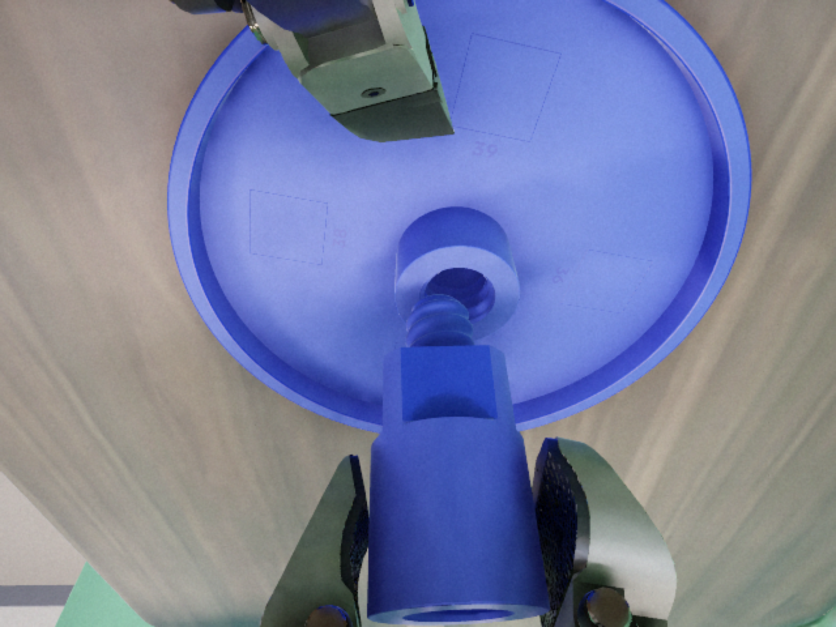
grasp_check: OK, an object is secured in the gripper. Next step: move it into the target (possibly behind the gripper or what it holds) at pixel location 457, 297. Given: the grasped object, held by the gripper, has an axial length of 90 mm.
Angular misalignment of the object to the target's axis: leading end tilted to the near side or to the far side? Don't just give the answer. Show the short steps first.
If it were straight, the object would be seen about 40° from end-on
It's seen about 54° from end-on
Its rear end leans 54 - 40 = 14° to the far side, so its leading end points to the near side
Answer: Near side
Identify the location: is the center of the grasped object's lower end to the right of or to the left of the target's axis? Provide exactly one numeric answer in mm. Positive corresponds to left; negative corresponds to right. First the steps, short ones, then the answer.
Leading end at (437, 308), target at (457, 297)
Gap along the axis ≈ 5.4 mm
Pushed straight in, it lands at (437, 298)
Its miss has a component of 20.3 px left
Scale that way ≈ 2.89 px/mm
Offset = 20.3 / 2.89 = 7.0 mm
Answer: 7.0
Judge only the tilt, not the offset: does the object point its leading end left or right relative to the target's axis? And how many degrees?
0°
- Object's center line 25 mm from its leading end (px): (441, 373)
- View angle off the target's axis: 39°
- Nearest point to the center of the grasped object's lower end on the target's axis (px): (458, 307)
